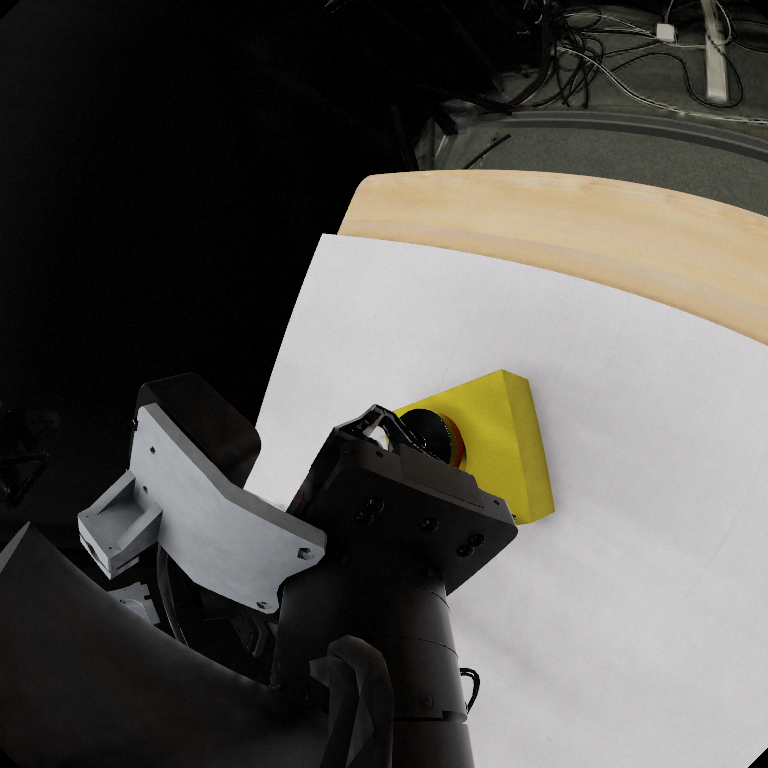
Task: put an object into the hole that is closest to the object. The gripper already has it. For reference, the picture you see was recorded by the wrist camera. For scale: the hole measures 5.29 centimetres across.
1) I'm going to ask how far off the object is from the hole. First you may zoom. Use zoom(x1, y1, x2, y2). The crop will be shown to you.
zoom(350, 370, 510, 530)
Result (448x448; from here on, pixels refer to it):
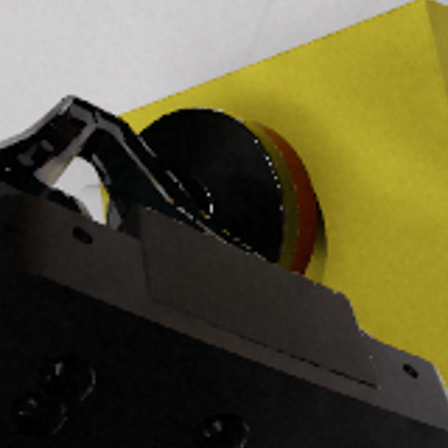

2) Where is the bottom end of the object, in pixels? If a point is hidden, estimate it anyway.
(230, 220)

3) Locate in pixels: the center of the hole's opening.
(233, 247)

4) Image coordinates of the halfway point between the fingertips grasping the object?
(42, 187)

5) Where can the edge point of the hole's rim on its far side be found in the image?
(152, 246)

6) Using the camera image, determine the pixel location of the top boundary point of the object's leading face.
(229, 118)

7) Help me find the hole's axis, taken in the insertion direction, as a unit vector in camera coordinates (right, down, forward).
[0.71, 0.14, 0.69]

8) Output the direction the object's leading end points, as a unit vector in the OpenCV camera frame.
[0.69, 0.14, 0.71]

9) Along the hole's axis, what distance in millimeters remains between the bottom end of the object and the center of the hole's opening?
0.9 mm

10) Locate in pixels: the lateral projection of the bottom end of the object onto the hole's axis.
(231, 247)

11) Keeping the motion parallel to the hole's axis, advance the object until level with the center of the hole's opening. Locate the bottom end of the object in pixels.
(232, 220)

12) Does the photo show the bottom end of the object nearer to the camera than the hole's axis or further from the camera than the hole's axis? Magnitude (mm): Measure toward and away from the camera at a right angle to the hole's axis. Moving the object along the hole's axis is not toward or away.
0.6 mm further

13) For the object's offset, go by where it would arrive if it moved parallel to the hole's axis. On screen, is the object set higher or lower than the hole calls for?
higher

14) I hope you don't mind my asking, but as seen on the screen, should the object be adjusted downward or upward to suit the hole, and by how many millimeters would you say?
Downward, 6.5 mm

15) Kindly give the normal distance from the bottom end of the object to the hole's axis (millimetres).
6.5
